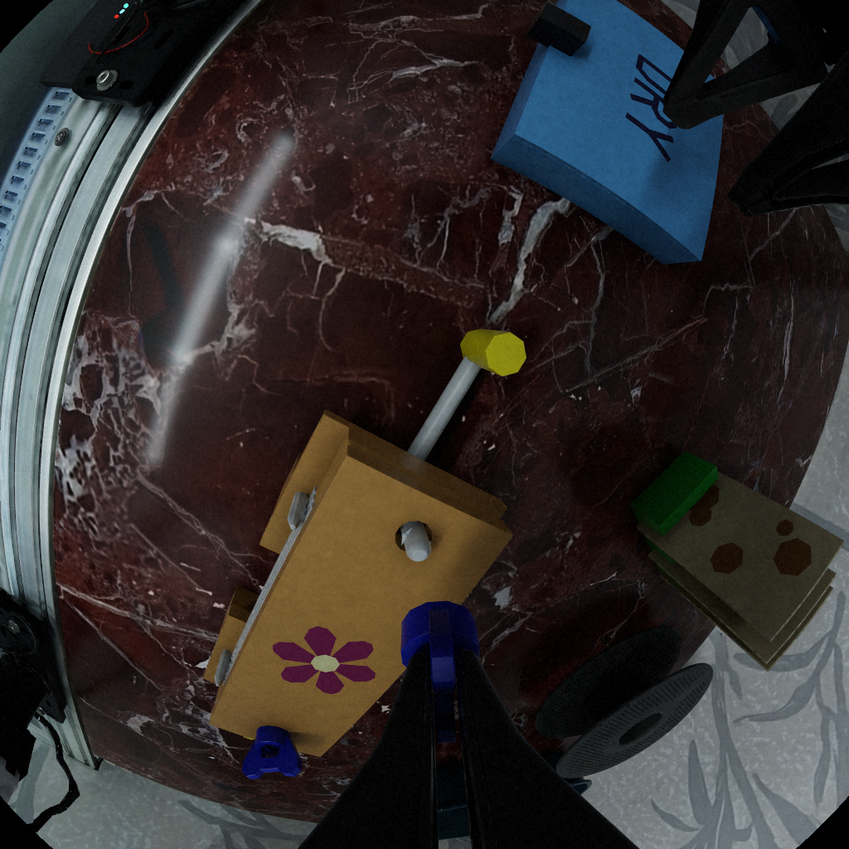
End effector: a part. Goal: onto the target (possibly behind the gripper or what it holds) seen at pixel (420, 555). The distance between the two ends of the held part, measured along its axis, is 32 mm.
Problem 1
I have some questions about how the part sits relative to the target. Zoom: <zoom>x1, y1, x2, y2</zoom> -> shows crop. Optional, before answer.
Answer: <zoom>360, 520, 550, 710</zoom>
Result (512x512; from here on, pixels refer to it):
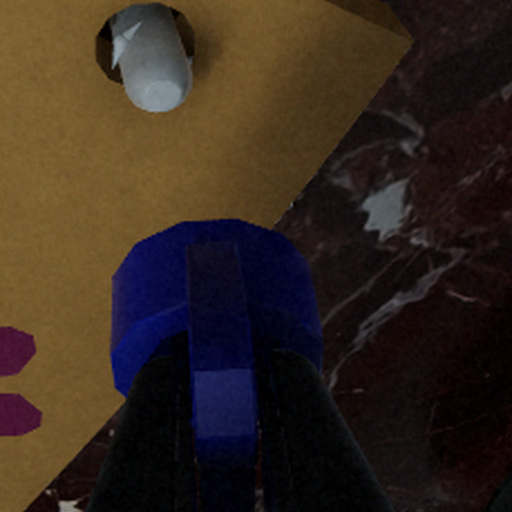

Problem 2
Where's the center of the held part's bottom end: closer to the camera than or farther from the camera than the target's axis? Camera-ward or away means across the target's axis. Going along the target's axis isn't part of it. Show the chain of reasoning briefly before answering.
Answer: Leading end at (211, 285), target at (163, 96)
Gap along the axis ≈ 32.1 mm
Pushed straight on, it lands at (163, 119)
Its miss has a component of 22.3 px farther from the camera
Scale that way ≈ 5.96 px/mm
Offset = 22.3 / 5.96 = 3.7 mm
Final answer: farther

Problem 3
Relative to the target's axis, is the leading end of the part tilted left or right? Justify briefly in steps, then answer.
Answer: Leading end at (211, 285)
20 mm back along its center line: (222, 428)
If it were straight, that would be at (254, 423)
The difference has a component of 31.4 px left
At about 10.63 px/mm, that's 31.4 / 10.63 = 3.0 mm
Its rear end leans asin(3.0 / 20) = 9° that way, so its leading end points right
Final answer: right

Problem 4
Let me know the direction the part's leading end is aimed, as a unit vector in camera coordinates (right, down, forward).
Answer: [-0.02, -0.28, 0.96]

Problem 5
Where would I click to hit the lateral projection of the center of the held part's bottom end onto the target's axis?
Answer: (212, 261)
